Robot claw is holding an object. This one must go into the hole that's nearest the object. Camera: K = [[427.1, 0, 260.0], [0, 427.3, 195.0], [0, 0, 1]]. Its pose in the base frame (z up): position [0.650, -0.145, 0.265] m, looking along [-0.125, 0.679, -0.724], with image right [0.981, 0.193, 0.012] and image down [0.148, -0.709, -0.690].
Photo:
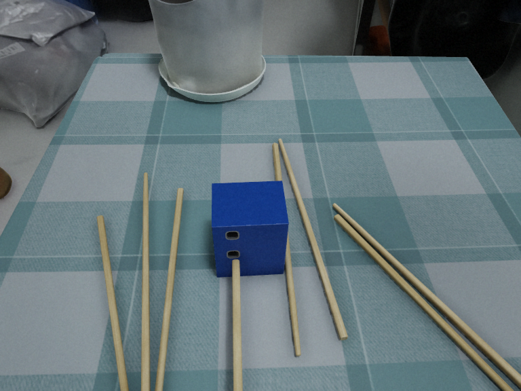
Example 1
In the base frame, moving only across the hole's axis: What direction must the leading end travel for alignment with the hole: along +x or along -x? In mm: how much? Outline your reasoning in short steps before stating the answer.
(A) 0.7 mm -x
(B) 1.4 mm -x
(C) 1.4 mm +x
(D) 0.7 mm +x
Move right ≈ -1.5 mm, along [0.96, 0.26, -0.01]
Move to the far side ≈ -5.1 mm, along [-0.01, 0.00, -1.00]
x: -1.5 × 0.96 + -5.1 × -0.01 = -1.4 mm
Answer: B
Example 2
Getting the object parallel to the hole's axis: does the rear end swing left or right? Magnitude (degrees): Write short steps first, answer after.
Leading end at (235, 261)
50 mm back along its center line: (236, 325)
If it were straight, that would be at (238, 330)
The difference has a component of 1.5 px left
At about 1.68 px/mm, that's 1.5 / 1.68 = 0.9 mm
Its rear end leans asin(0.9 / 50) = 1° that way, so its leading end points right
Answer: 1° right
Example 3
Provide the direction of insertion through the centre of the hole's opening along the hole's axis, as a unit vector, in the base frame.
[-0.26, 0.96, 0.00]
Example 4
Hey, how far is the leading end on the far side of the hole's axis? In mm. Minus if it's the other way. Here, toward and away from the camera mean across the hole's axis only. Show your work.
Leading end at (235, 261), hole at (233, 254)
Gap along the axis ≈ 2.4 mm
Pushed straight in, it lands at (235, 258)
Its miss has a component of 4.4 px to the far side
Scale that way ≈ 0.86 px/mm
Offset = 4.4 / 0.86 = 5.1 mm
Answer: 5.1
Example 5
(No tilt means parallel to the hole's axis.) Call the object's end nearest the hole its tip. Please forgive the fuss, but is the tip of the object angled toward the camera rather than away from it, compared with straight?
No
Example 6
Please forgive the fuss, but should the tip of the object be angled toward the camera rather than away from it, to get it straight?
Yes
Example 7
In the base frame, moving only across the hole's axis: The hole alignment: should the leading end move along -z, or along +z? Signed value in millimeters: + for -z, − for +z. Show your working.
Move right ≈ -1.5 mm, along [0.96, 0.26, -0.01]
Move to the far side ≈ -5.1 mm, along [-0.01, 0.00, -1.00]
z: -1.5 × -0.01 + -5.1 × -1.0 = 5.1 mm
Answer: -5.1
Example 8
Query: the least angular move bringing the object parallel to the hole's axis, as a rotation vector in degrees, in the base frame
[6, 2, 1]
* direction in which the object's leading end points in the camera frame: [-0.06, -0.64, 0.77]
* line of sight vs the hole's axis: 54°
